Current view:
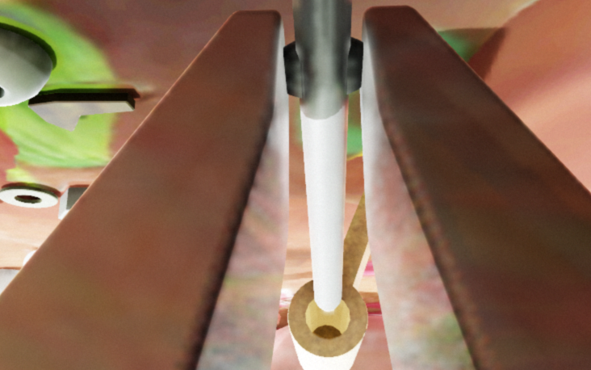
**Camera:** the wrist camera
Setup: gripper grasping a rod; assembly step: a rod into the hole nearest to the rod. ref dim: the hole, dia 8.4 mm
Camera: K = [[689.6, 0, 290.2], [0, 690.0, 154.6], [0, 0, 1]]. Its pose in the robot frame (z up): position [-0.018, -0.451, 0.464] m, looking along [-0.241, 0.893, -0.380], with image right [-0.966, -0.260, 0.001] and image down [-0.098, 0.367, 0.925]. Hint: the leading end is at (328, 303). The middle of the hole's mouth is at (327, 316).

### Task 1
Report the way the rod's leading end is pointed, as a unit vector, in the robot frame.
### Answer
[-0.31, 0.94, 0.12]
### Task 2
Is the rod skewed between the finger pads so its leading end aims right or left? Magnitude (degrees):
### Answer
0°
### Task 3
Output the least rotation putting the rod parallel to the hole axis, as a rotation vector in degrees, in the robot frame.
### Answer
[-7, -2, -1]
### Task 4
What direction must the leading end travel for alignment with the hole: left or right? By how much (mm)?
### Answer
0.0 mm
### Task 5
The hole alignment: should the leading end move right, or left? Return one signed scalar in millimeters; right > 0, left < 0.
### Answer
0.0
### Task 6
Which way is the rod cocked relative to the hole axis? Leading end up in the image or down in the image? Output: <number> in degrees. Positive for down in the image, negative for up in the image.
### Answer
7
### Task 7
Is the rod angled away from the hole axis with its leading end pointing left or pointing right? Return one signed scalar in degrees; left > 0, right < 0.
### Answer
-1
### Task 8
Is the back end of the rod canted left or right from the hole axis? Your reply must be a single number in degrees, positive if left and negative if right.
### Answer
1
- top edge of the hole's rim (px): (327, 293)
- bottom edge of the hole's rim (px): (328, 339)
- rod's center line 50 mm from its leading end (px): (325, 163)
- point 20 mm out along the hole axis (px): (328, 295)
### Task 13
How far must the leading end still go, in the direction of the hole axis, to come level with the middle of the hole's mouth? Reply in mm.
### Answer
Unclear from nearly end-on: probably 2 to 17 mm. A look from the side would settle it.
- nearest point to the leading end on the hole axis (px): (328, 304)
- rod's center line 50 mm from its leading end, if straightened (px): (331, 216)
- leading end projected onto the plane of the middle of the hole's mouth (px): (327, 315)
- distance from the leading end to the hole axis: 0.1 mm
